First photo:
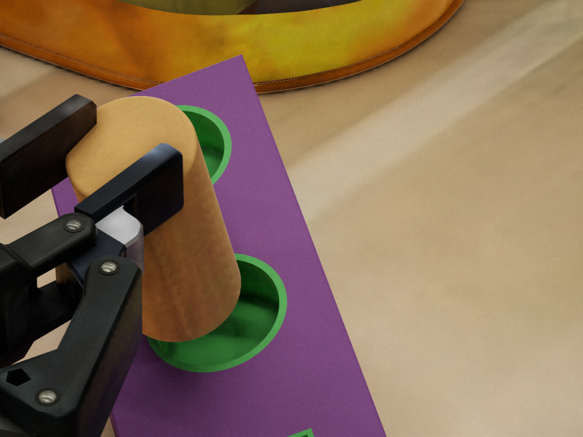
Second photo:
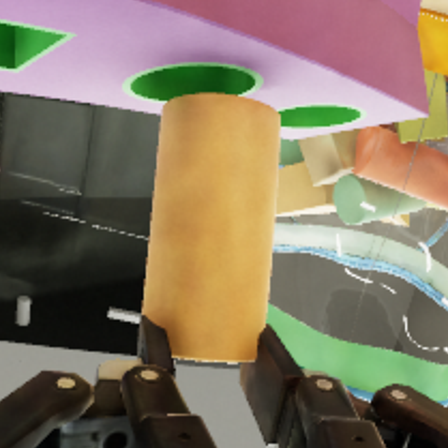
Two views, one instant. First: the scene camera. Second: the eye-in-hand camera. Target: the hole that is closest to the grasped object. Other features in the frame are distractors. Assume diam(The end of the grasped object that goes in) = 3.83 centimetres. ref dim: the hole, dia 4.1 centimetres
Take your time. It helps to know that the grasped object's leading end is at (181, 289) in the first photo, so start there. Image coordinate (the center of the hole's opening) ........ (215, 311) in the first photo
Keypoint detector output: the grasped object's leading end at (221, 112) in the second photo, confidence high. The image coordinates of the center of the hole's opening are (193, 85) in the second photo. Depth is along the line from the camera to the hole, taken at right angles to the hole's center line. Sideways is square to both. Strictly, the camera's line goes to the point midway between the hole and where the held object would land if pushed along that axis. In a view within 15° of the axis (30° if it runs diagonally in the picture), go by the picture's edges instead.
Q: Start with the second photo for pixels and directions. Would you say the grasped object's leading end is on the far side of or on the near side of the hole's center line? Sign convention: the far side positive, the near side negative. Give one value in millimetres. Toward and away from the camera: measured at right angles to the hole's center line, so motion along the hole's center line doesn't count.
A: -1.7

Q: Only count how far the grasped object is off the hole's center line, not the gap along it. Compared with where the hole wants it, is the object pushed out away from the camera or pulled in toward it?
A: Pulled in

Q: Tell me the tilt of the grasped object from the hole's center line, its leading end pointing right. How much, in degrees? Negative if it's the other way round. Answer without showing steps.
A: 7

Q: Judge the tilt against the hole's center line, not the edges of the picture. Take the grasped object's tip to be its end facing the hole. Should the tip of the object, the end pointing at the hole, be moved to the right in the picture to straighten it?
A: No

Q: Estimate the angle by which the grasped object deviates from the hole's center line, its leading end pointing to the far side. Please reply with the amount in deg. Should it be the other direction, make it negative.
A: 3

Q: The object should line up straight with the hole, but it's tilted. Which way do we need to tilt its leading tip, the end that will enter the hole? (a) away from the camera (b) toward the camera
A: b

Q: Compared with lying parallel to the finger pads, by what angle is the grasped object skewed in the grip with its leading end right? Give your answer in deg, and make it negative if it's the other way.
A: 1

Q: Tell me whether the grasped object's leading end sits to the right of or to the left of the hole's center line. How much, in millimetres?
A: 8.6 mm right

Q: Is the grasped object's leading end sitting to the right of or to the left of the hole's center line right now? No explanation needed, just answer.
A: right
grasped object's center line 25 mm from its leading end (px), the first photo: (165, 246)
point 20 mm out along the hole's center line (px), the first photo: (198, 272)
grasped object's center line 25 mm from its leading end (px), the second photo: (216, 189)
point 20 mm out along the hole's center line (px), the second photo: (196, 145)
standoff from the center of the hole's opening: 9.8 mm
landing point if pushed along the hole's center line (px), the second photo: (219, 82)
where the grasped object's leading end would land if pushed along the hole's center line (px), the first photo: (189, 308)

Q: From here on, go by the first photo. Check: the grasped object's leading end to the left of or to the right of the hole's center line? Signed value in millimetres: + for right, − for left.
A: -7.0

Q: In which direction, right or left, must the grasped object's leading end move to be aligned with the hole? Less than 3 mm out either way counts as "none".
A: right
